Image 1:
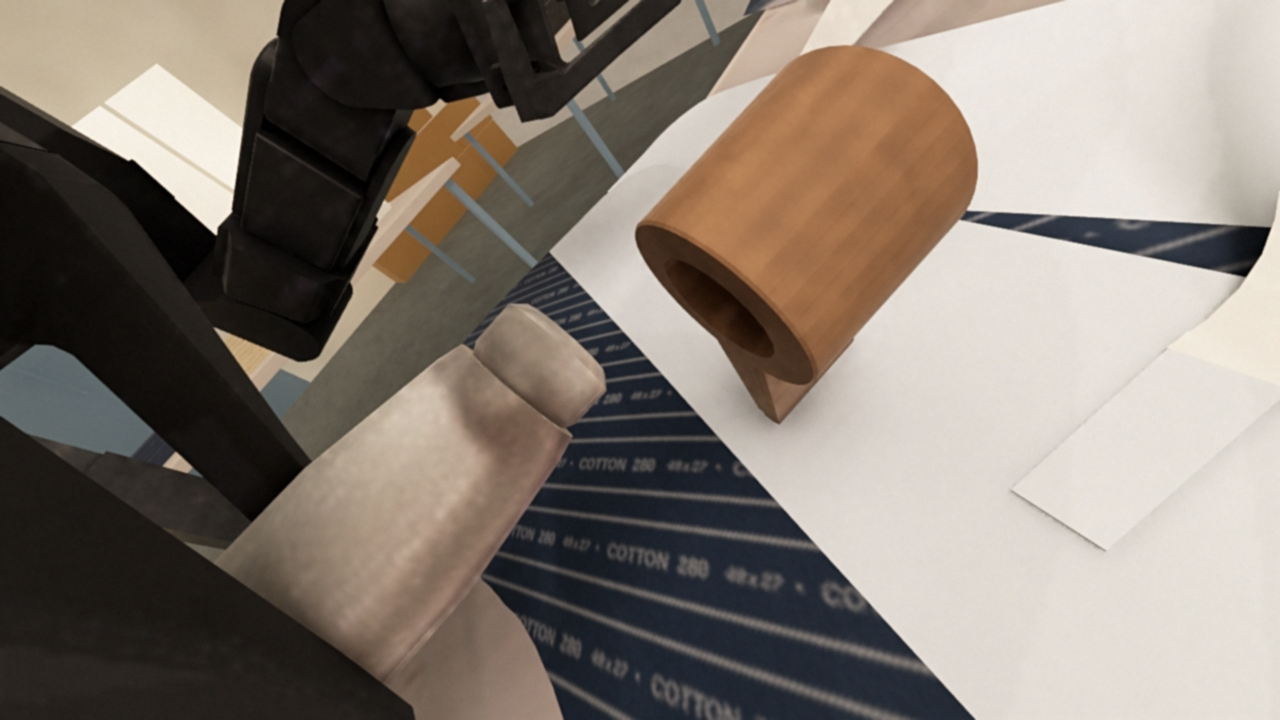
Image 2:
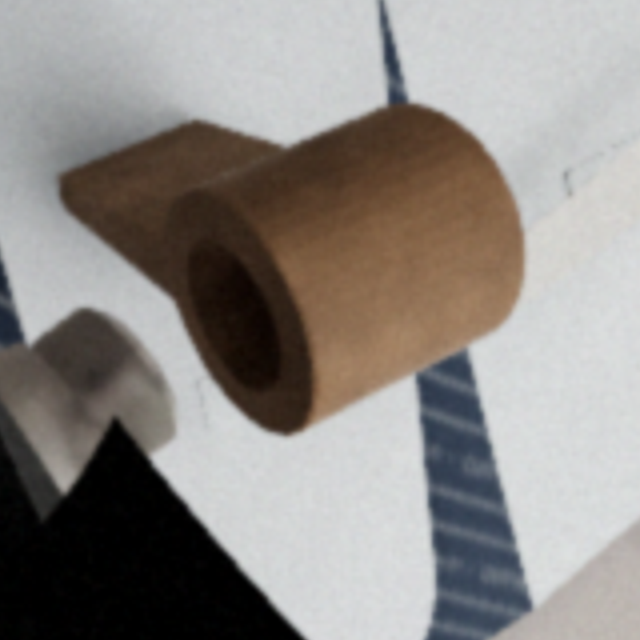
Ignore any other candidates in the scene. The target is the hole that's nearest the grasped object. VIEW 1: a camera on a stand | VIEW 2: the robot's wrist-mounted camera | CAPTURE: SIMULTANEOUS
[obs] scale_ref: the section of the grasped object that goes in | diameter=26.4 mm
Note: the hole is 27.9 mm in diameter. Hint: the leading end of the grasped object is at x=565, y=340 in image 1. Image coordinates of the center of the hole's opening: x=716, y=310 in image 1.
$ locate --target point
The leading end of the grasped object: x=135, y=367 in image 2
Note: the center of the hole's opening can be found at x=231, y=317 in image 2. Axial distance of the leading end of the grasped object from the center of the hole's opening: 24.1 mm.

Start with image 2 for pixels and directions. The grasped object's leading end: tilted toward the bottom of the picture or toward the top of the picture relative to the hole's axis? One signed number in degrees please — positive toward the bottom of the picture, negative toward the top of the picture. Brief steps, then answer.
Leading end at x=135, y=367
10 mm back along its center line: x=79, y=407
If it were straight, that would be at x=72, y=397
The difference has a component of 12.4 px toward the bottom of the picture
At about 7.26 px/mm, that's 12.4 / 7.26 = 1.7 mm
Its rear end leans asin(1.7 / 10) = 10° that way, so its leading end points toward the top of the picture
So: -10
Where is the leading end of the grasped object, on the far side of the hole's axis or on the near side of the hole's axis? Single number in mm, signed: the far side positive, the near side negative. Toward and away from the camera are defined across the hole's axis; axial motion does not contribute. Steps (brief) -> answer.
Image 2: leading end at x=135, y=367, hole at x=231, y=317
Image 1: leading end at x=565, y=340, hole at x=716, y=310
Let g be the gap along the axis, d the offset away from image 2's camera, and s the offset downward in image 2
s ≈ 0.7 mm
In image 2 it looks 14.7 mm out along the axis: 0.91 g + 0.41 d = 14.7
In image 1 it looks -16.3 mm across the axis (right is positive): 0.93 d + 0.37 s = -16.3
Solving: g = 24.2 mm, d = -17.8 mm
So: -17.8
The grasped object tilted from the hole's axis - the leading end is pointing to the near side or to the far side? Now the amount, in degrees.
1° to the far side
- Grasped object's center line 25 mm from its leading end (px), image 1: x=464, y=450
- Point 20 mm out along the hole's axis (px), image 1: x=648, y=384
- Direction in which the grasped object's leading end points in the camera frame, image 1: [0.64, -0.75, 0.20]
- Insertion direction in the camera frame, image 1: [0.68, -0.74, 0.03]
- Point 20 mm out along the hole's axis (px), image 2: x=127, y=366
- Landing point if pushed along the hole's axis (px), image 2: x=278, y=300
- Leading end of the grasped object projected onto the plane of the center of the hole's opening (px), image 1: x=656, y=242
